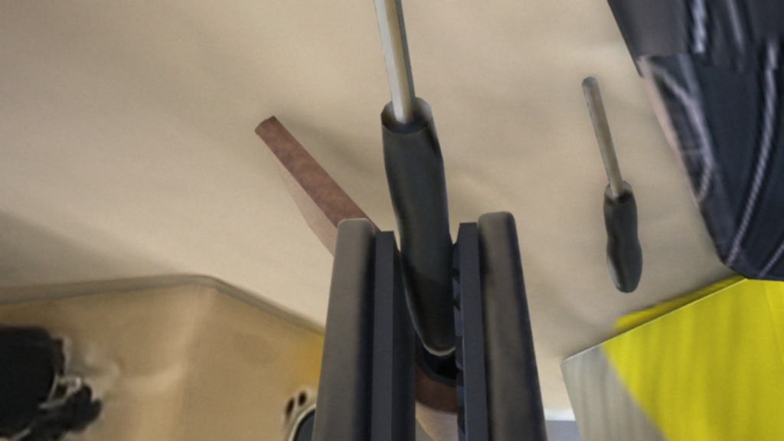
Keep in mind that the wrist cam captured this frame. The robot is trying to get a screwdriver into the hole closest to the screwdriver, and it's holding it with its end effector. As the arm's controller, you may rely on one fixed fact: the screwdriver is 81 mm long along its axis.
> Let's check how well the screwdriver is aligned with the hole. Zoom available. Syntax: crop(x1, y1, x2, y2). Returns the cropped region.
crop(350, 210, 570, 430)
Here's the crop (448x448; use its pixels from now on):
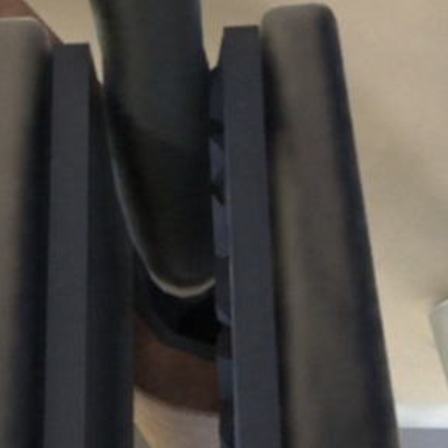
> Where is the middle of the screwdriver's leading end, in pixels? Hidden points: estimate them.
(185, 263)
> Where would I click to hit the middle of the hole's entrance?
(217, 265)
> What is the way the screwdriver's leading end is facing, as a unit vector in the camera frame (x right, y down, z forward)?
[0.12, 0.57, 0.82]
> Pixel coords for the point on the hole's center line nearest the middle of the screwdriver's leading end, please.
(215, 255)
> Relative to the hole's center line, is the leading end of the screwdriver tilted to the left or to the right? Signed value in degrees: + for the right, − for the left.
0
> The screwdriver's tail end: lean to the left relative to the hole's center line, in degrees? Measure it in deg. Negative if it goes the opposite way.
0
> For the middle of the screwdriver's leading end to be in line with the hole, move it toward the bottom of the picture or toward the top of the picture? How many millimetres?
Up, 1 mm
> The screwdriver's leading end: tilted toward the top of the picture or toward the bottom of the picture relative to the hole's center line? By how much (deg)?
Down, 12°
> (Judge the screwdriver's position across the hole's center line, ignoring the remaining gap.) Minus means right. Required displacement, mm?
-2 mm
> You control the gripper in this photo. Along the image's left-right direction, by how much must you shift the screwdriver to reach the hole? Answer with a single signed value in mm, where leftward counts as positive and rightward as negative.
-2 mm
